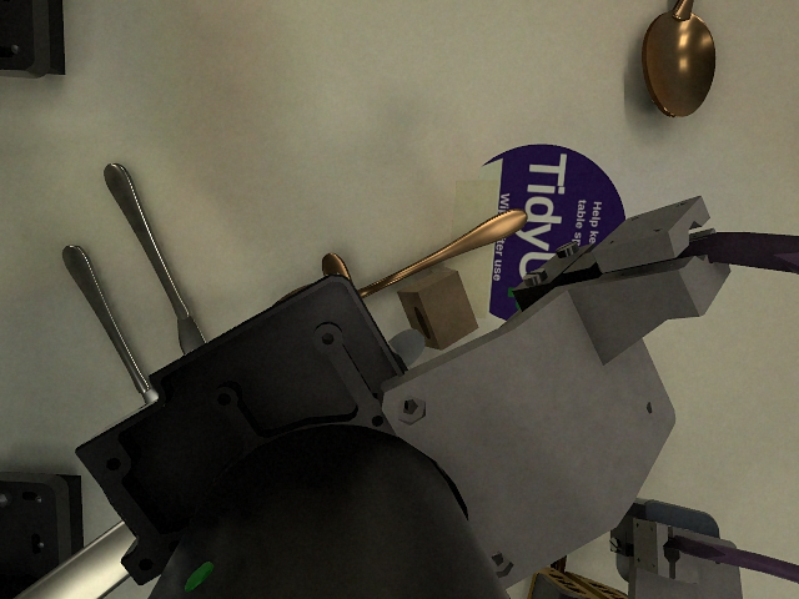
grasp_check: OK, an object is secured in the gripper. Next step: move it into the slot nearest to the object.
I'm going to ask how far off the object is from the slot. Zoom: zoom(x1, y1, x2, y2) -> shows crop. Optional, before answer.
zoom(390, 260, 520, 390)
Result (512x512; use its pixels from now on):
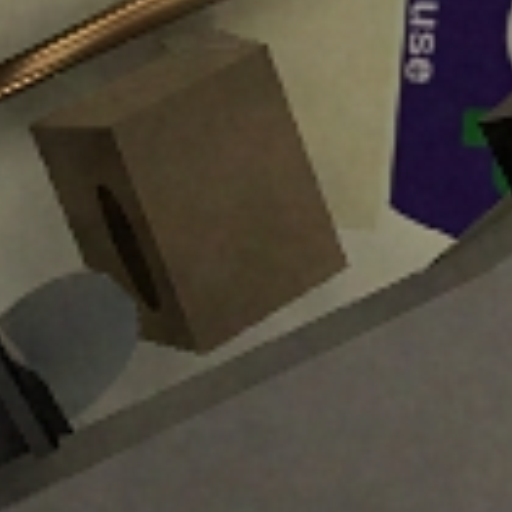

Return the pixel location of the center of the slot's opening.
(128, 248)

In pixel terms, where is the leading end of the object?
(126, 299)

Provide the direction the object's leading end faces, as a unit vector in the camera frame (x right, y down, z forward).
[0.75, -0.49, 0.45]

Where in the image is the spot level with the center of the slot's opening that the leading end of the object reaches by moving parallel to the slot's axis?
(183, 266)

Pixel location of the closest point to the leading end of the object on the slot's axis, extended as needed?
(73, 279)

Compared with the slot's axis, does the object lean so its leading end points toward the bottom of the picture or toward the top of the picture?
up

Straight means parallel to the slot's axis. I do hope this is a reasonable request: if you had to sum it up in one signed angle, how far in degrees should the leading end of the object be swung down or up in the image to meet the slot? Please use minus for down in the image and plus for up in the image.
-6°

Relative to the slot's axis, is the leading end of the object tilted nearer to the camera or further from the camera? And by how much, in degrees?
3° further

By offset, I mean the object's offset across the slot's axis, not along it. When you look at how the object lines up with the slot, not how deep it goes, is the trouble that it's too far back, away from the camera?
No

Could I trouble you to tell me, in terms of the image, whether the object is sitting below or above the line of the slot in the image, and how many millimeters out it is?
Below, 5.9 mm

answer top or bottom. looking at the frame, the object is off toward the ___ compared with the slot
bottom
